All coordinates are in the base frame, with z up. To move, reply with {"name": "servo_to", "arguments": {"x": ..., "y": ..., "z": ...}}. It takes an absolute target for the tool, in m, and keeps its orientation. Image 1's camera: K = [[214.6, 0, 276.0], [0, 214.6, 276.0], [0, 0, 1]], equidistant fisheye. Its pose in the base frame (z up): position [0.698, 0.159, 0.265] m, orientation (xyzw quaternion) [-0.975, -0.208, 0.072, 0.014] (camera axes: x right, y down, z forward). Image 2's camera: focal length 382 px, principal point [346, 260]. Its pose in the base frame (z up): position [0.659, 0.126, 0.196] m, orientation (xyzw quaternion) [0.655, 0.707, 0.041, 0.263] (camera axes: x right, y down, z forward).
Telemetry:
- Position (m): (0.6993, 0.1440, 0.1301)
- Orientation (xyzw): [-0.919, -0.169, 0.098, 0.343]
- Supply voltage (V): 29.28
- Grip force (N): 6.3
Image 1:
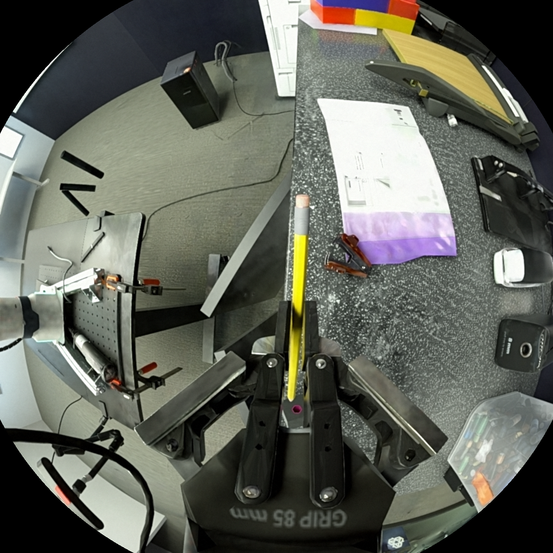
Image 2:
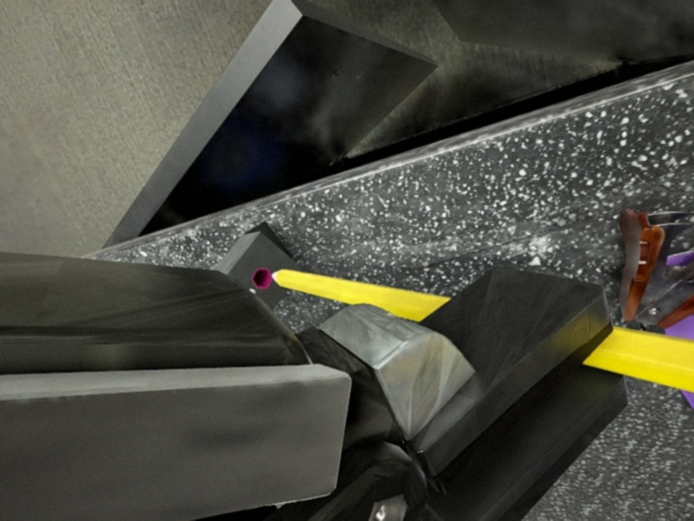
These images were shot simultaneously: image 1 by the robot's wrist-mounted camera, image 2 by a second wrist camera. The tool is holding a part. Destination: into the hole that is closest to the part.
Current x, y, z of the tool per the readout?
(0.6993, 0.1440, 0.1301)
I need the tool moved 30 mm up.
{"name": "servo_to", "arguments": {"x": 0.6993, "y": 0.1440, "z": 0.1601}}
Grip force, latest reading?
6.3 N
